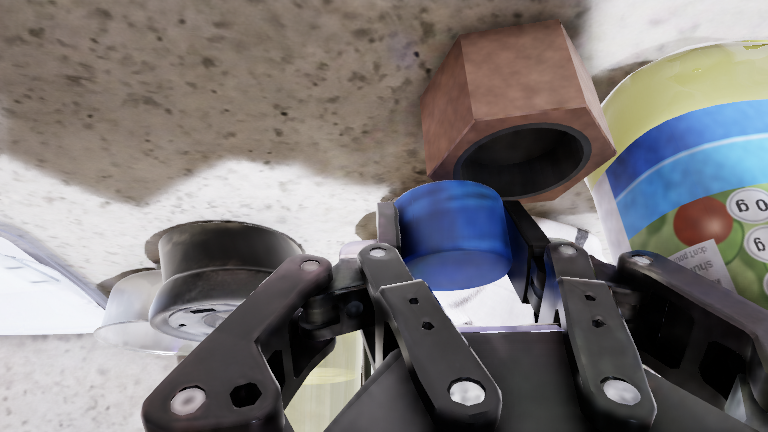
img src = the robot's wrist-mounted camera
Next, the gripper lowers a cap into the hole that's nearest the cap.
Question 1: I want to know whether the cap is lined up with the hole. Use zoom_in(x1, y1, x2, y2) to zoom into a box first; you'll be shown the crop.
zoom_in(210, 0, 620, 410)
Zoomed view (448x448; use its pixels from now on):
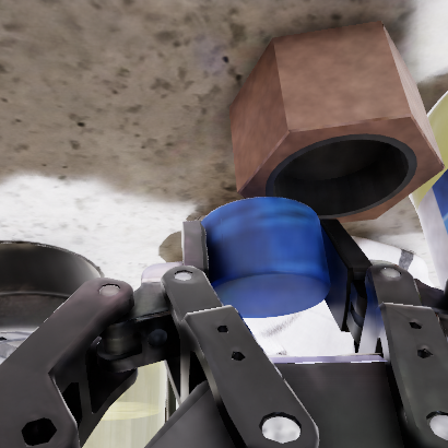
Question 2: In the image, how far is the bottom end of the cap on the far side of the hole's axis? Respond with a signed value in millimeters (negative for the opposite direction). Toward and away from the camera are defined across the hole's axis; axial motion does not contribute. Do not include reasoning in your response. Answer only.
8
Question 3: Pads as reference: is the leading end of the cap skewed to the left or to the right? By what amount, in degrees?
0°
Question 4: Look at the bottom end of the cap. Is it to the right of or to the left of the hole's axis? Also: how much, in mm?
29 mm left
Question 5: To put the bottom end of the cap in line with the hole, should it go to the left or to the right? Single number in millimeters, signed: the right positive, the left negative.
29
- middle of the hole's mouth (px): [338, 182]
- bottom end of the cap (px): [257, 227]
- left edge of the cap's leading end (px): [199, 236]
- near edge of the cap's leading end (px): [247, 196]
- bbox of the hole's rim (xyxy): [273, 139, 408, 215]
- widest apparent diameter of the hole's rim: 138 px
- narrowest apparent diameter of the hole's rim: 71 px
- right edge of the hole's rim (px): [408, 169]
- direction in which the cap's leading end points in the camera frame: [-0.02, -0.88, 0.47]
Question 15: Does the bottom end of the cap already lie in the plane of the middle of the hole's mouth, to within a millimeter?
no
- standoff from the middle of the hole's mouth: 7 mm
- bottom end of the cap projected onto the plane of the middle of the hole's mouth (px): [255, 209]
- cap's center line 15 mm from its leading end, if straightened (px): [262, 266]
